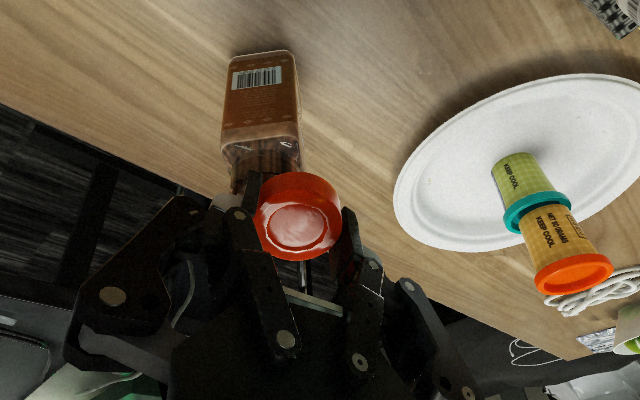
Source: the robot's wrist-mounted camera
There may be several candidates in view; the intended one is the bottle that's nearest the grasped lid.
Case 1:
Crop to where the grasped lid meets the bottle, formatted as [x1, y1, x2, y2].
[150, 90, 410, 350]
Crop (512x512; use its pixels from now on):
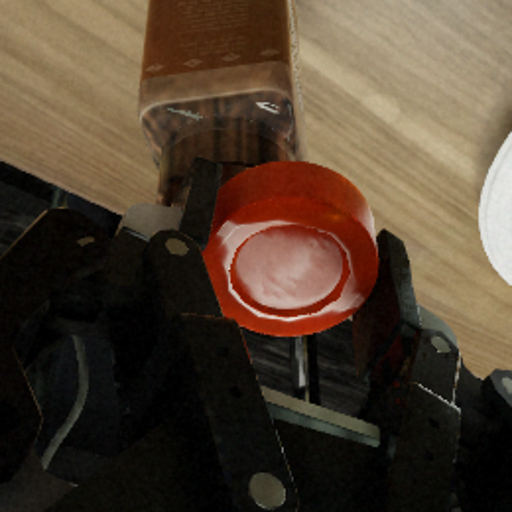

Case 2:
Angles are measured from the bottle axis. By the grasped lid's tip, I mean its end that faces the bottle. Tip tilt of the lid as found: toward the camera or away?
As found, the tip is tilted 17° away from the camera.

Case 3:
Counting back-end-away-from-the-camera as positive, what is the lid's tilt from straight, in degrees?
-17 degrees

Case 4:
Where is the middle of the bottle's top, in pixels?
(227, 208)

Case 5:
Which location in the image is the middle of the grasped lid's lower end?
(288, 233)

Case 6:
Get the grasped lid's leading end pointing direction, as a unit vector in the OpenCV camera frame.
[-0.06, -0.57, 0.82]

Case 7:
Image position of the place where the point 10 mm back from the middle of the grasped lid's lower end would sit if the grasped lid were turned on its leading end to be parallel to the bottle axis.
(290, 265)

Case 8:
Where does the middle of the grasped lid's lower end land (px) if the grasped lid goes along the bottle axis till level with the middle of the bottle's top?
(287, 206)

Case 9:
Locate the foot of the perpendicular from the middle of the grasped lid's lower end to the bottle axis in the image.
(227, 235)

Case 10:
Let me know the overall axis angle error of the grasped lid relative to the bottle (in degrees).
17

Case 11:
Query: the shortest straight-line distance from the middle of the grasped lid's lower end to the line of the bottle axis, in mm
16
